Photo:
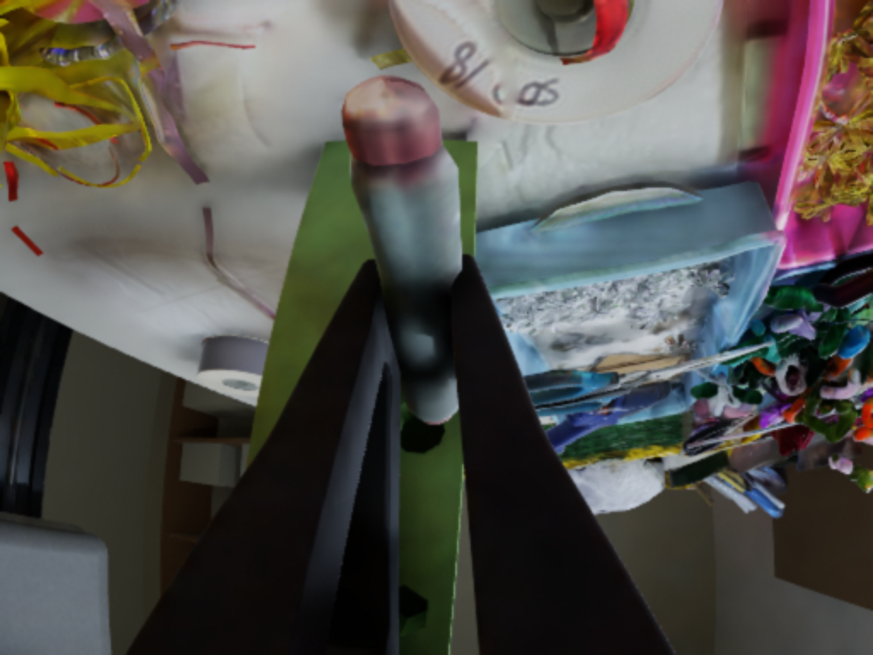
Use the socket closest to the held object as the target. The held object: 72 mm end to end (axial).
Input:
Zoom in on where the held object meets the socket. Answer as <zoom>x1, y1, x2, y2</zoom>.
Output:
<zoom>300, 280, 550, 530</zoom>
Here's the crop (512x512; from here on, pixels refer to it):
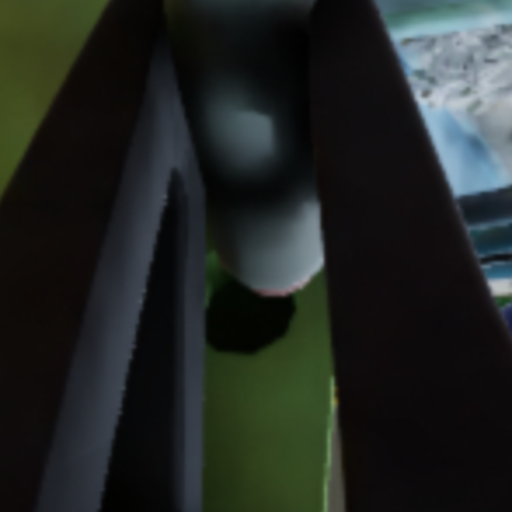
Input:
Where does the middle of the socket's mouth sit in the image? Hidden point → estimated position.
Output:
[240, 298]
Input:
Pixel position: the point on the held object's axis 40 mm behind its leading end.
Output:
[239, 22]
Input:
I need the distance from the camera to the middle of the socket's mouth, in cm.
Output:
9.8 cm
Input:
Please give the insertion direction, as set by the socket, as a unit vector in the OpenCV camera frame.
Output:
[0.04, 0.40, 0.92]
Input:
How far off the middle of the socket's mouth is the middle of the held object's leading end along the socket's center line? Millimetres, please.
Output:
Hard to tell when looking along the axis: probably 0 to 4 mm. A side view would settle it.
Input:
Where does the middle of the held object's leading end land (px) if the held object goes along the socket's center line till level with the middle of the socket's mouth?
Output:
[277, 273]
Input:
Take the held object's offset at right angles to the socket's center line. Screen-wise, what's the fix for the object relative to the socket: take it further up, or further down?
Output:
Take it further down on the screen.
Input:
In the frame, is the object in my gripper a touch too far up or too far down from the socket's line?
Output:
up
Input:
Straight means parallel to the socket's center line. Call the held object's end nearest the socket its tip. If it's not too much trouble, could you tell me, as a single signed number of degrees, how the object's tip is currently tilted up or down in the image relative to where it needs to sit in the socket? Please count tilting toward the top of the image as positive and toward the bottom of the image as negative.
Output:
-14°
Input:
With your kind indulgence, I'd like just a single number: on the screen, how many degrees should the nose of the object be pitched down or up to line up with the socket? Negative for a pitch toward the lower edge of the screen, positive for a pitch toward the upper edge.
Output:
+14°
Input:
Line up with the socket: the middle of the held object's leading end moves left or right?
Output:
left
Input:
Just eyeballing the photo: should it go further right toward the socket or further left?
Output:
It should go further left.
